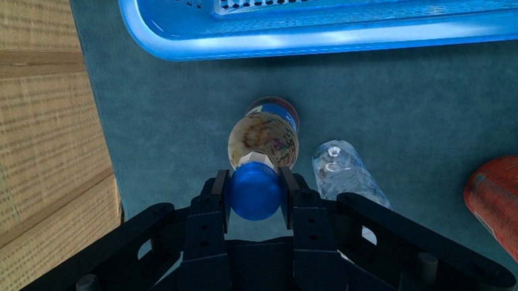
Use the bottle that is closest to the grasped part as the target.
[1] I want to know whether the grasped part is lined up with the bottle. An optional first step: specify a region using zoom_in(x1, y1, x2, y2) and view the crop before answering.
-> zoom_in(220, 130, 320, 230)
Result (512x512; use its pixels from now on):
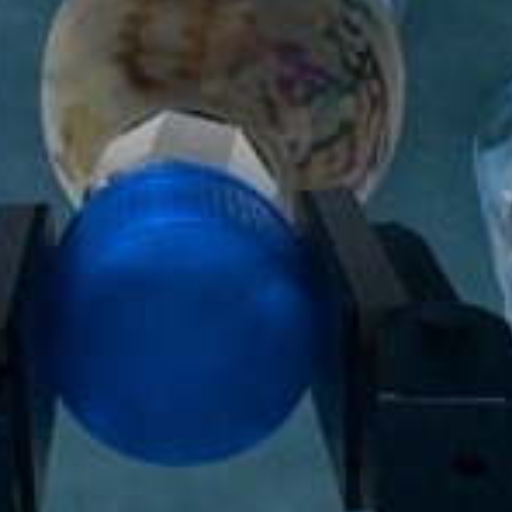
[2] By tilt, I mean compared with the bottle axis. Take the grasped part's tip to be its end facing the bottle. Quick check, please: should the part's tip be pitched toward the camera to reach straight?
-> Yes
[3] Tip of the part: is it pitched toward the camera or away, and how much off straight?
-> Away, 8°
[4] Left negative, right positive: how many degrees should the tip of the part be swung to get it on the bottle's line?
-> 9°
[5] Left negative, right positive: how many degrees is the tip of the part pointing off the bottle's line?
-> -9°
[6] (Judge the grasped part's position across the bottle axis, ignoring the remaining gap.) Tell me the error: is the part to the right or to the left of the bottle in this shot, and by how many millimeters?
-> To the right, 2.6 millimeters
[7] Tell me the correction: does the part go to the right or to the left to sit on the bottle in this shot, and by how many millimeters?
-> To the left, 2.6 millimeters
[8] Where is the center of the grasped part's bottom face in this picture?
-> x=177, y=282
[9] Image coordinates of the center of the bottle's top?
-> x=167, y=245
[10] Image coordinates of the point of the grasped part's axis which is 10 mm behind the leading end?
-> x=181, y=317
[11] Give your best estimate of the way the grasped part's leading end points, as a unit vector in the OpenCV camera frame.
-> [-0.06, -0.24, 0.97]
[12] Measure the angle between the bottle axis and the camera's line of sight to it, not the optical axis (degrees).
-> 28
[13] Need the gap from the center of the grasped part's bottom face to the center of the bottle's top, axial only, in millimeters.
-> 6.1
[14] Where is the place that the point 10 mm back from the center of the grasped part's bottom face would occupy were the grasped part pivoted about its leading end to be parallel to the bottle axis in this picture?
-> x=165, y=325
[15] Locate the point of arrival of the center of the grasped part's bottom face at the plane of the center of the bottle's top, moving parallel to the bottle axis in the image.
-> x=184, y=259
